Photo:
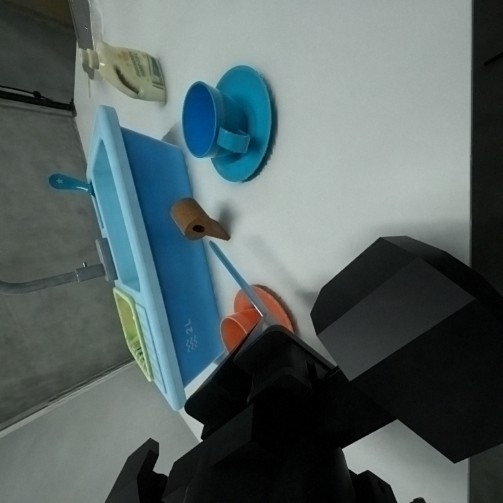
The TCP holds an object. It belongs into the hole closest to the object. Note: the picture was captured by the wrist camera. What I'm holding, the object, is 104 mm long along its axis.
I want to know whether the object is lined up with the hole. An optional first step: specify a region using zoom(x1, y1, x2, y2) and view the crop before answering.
zoom(150, 200, 250, 300)
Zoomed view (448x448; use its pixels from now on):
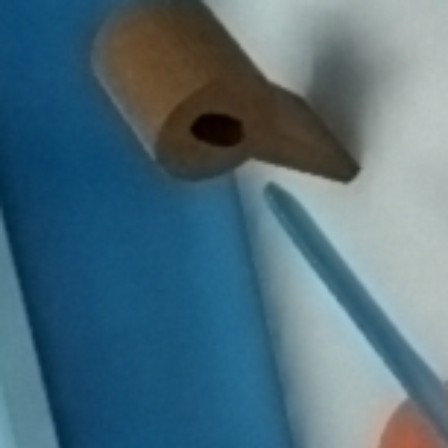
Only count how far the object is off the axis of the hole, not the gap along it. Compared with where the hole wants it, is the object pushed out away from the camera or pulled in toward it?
Pulled in
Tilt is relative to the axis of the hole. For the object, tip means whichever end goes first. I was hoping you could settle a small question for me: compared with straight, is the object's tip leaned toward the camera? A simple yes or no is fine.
Yes
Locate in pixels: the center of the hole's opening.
(219, 130)
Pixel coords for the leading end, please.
(270, 185)
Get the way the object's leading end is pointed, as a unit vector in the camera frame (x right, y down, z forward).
[-0.60, -0.72, 0.35]
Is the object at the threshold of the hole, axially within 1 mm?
No
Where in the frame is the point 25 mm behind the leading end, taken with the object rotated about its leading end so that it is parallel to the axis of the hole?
(332, 267)
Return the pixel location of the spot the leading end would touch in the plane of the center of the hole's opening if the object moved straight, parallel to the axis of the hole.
(211, 107)
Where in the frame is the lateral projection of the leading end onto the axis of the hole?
(277, 206)
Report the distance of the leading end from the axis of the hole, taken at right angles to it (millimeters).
8.4
